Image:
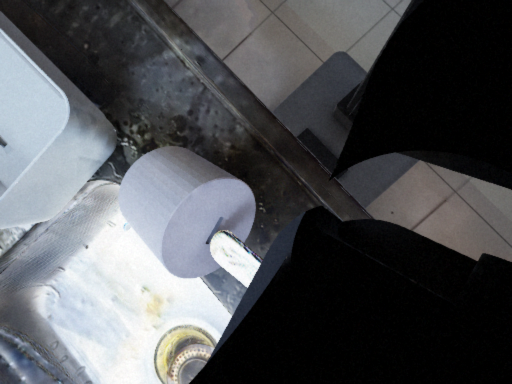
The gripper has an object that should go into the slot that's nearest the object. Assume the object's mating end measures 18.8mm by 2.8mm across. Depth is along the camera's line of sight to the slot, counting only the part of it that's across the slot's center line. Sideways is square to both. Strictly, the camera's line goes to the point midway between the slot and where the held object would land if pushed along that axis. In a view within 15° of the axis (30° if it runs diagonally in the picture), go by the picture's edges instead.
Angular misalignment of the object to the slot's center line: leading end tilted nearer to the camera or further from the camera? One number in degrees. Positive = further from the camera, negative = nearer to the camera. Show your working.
If it were straight, the object would be seen about 51° from end-on
It's seen about 45° from end-on
Its back end leans 51 - 45 = 6° nearer to the camera, so its leading end points further from the camera
Answer: 6
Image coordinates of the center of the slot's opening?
[214, 230]
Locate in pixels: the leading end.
[213, 237]
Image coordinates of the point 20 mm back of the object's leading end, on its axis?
[232, 254]
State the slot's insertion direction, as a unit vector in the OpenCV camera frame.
[-0.68, -0.40, 0.61]
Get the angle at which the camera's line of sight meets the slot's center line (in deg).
50
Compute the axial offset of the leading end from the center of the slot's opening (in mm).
1.2
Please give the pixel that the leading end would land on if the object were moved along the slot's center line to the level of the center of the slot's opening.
[212, 236]
